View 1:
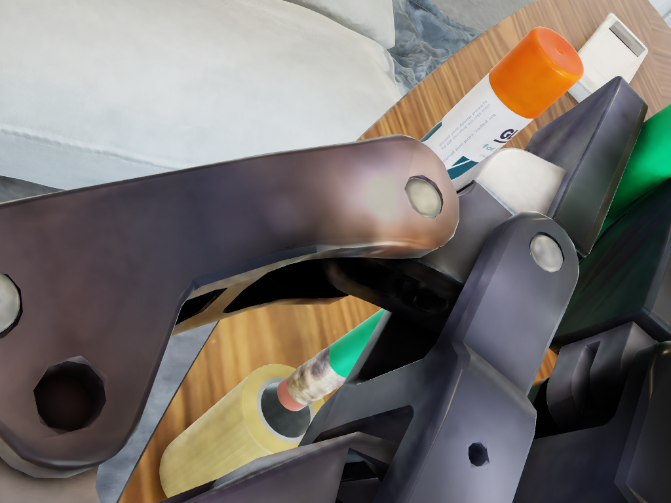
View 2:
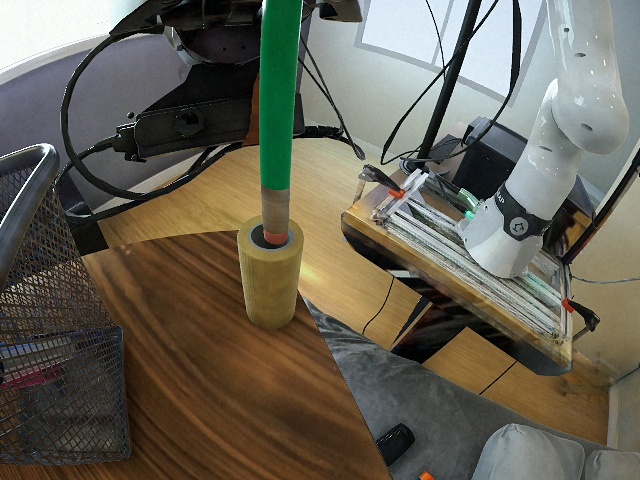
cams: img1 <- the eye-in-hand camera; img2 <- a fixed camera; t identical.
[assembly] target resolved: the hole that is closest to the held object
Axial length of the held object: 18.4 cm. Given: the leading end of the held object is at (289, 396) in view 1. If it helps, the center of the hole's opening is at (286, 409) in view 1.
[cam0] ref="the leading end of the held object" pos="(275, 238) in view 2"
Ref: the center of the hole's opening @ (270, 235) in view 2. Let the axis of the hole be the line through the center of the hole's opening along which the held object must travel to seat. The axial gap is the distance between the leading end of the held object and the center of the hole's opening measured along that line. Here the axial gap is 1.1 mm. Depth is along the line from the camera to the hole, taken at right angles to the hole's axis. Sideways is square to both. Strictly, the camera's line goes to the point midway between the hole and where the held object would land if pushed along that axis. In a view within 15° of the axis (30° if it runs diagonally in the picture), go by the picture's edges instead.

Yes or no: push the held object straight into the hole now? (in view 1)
No. Move the held object 0.002 m toward the bottom of the picture and 0.003 m toward the viewer. Then push it straight in.

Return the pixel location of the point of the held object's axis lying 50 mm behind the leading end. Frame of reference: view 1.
(404, 316)

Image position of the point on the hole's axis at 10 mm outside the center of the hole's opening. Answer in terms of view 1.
(305, 395)

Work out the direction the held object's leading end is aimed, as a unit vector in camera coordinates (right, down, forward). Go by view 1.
[-0.55, 0.48, 0.68]

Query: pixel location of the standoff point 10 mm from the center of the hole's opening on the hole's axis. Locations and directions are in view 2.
(271, 216)

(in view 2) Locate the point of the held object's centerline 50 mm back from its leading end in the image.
(278, 109)

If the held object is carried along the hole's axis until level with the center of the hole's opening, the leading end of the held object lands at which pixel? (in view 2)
(275, 240)

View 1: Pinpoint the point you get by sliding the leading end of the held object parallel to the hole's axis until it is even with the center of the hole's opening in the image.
(287, 398)

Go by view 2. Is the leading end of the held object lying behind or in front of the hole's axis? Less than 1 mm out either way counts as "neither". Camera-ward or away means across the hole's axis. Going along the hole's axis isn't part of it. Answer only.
In front
